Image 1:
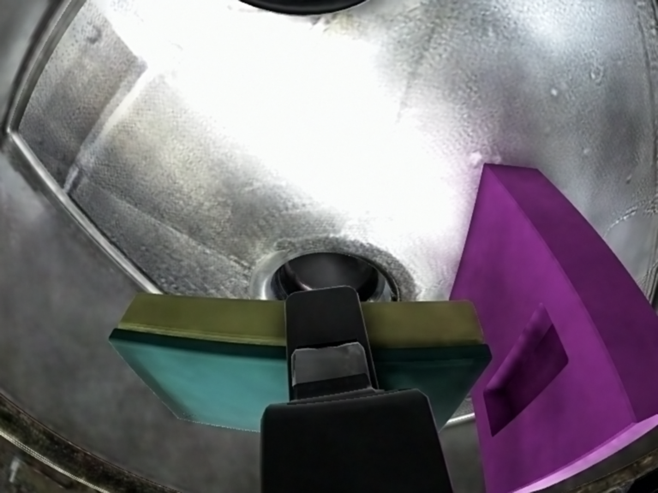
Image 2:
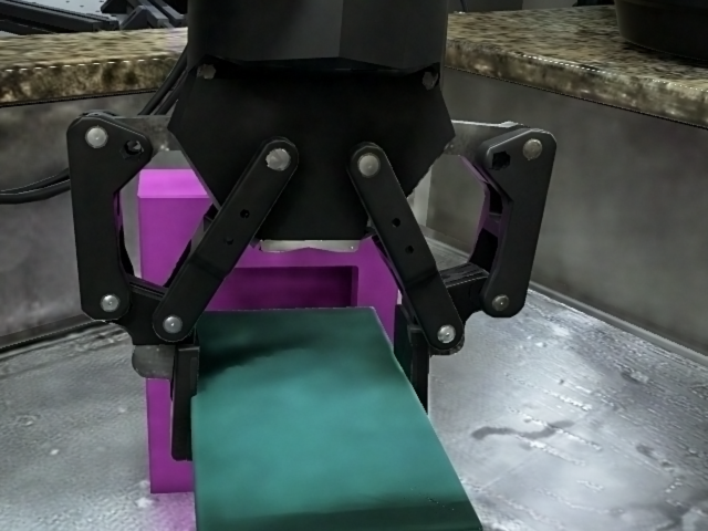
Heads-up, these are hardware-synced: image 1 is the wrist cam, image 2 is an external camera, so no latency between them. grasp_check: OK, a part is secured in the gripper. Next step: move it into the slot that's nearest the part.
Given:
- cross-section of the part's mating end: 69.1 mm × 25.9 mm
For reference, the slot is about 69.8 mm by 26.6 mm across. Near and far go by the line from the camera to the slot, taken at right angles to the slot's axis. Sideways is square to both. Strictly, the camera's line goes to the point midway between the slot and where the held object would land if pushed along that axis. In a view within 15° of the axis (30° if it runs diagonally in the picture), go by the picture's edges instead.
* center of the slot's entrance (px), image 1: (516, 381)
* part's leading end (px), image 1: (456, 377)
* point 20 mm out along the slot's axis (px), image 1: (472, 386)
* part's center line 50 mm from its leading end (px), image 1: (330, 381)
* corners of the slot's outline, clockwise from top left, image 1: (541, 298), (569, 361), (491, 439), (482, 391)
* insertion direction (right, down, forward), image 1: [1.00, 0.01, -0.08]
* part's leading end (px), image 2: (282, 337)
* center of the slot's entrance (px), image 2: (272, 296)
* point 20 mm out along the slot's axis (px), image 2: (278, 319)
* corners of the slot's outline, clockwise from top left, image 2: (182, 268), (359, 264), (355, 323), (184, 329)
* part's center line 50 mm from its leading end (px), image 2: (299, 409)
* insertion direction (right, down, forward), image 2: [-0.19, -0.40, 0.90]
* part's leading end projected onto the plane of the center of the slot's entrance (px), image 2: (275, 308)
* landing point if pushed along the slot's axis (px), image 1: (512, 372)

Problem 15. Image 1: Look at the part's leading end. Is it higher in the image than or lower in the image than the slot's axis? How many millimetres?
higher, 4 mm

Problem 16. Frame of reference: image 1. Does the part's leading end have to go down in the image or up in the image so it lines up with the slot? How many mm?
down, 4 mm

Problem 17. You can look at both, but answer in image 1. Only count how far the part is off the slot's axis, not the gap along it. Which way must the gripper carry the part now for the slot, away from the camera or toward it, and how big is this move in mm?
Toward the camera, 3 mm.

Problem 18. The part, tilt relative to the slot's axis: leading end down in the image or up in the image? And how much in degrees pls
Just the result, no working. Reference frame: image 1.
up, 0.5°

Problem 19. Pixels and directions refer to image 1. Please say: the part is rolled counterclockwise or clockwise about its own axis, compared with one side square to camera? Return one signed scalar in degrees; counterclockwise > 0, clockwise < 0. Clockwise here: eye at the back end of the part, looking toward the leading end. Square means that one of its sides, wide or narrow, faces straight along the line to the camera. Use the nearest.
27.9

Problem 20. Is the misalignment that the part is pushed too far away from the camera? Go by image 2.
Yes

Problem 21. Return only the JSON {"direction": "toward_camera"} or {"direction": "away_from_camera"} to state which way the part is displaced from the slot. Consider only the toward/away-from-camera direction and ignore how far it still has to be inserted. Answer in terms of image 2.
{"direction": "away_from_camera"}
